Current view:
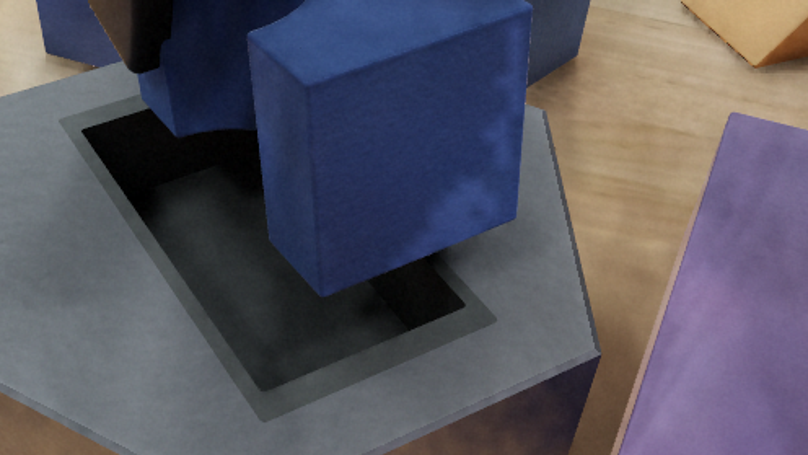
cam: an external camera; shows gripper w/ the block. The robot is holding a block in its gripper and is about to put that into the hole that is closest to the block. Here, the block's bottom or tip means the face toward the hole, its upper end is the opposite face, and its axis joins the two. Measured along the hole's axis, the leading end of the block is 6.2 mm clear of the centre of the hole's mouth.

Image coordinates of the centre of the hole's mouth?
[258, 210]
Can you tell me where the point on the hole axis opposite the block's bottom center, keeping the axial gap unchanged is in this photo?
[258, 184]
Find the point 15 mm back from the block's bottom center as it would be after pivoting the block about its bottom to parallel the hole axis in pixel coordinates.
[313, 85]
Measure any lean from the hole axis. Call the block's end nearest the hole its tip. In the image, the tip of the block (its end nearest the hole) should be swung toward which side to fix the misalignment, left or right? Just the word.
left
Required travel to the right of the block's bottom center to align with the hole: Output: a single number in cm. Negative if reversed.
-1.0
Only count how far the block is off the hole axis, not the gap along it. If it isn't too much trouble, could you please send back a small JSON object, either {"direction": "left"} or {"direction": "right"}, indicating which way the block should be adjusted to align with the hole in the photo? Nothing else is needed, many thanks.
{"direction": "left"}
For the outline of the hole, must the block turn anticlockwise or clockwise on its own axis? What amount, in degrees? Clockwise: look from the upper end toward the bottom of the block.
0.7° anticlockwise
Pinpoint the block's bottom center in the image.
[311, 154]
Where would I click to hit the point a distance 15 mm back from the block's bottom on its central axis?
[306, 80]
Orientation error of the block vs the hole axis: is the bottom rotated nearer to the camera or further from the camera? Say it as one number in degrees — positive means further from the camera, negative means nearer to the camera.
-5.7
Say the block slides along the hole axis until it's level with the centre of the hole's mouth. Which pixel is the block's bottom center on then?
[310, 181]
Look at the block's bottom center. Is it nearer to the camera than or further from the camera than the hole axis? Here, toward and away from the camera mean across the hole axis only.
Further
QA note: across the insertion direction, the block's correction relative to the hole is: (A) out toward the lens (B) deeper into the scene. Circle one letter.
A
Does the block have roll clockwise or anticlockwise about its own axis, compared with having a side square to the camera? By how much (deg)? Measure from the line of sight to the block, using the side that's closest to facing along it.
26.5° anticlockwise
